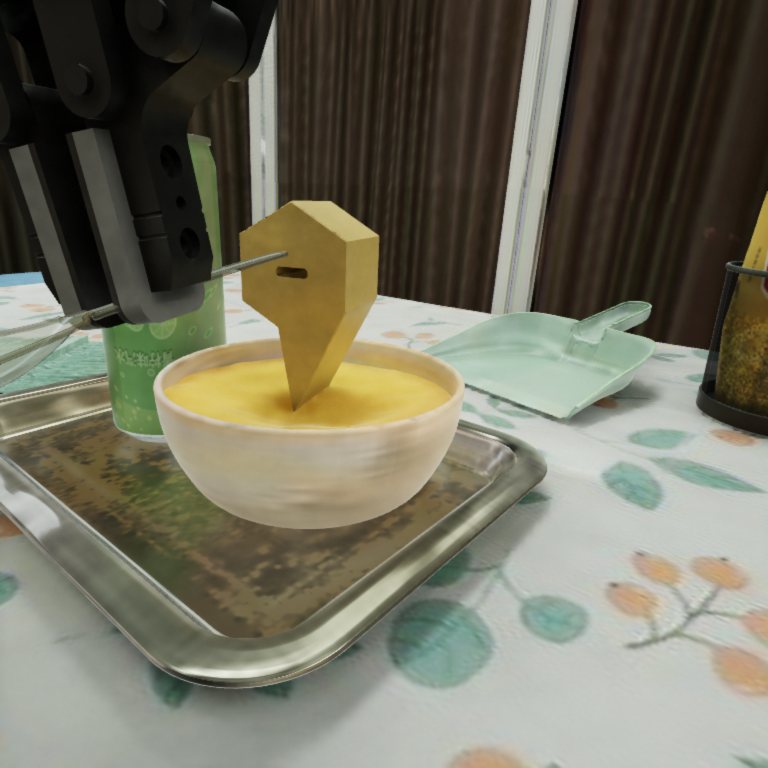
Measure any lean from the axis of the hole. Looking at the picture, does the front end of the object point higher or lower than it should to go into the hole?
higher
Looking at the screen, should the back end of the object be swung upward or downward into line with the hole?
upward
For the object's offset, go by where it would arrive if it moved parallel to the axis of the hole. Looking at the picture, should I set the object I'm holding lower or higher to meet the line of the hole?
lower
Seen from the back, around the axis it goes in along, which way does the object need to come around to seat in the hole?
Clockwise
